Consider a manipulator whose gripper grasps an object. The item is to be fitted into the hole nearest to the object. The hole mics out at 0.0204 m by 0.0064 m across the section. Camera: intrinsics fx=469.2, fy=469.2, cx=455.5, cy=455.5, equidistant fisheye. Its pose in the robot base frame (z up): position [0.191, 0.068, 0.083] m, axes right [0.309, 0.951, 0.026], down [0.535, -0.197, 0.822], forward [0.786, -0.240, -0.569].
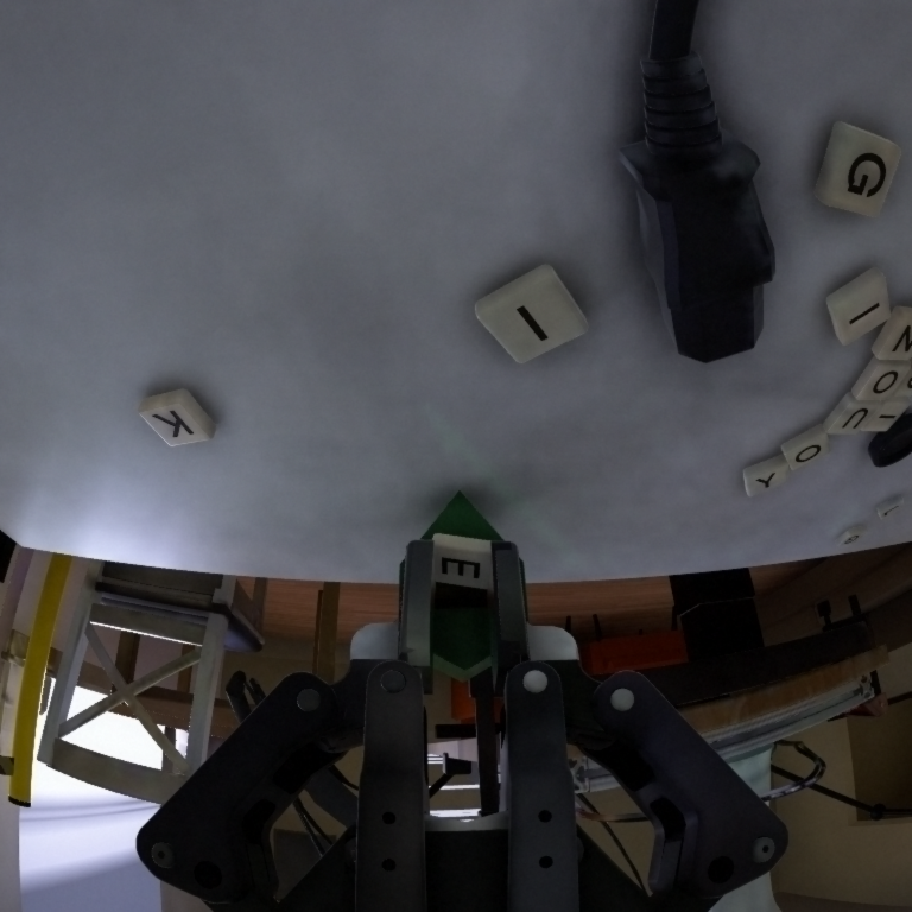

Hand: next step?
Swing the object's rear end 14° nearer to the camera, pivoting on its leading end. Roll it 12° anticlockwise, as seen from its rear end. Move the object 4.4 mm nearer to the camera. Then slide it straight in.
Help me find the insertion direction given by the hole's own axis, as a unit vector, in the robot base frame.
[0.95, -0.32, 0.00]
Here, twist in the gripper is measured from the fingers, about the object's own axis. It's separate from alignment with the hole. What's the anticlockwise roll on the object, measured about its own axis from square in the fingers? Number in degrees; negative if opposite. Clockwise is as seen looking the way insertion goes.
-11
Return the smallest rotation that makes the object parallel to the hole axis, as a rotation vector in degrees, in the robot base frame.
[5, 14, 0]
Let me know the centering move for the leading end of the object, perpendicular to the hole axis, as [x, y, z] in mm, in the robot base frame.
[-0.1, -0.3, 4.4]
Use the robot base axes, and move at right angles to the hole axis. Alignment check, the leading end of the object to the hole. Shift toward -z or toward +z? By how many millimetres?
+z, 4.4 mm
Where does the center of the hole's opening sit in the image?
(463, 597)
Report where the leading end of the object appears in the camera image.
(463, 580)
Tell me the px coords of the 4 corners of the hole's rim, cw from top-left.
(429, 588), (495, 586), (496, 606), (429, 607)
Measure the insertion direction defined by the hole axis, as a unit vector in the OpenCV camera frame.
[-0.01, 0.57, 0.82]
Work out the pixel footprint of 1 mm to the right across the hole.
3.3
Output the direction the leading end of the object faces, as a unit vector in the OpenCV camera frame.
[-0.01, 0.76, 0.66]
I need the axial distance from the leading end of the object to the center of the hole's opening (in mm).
2.8 mm
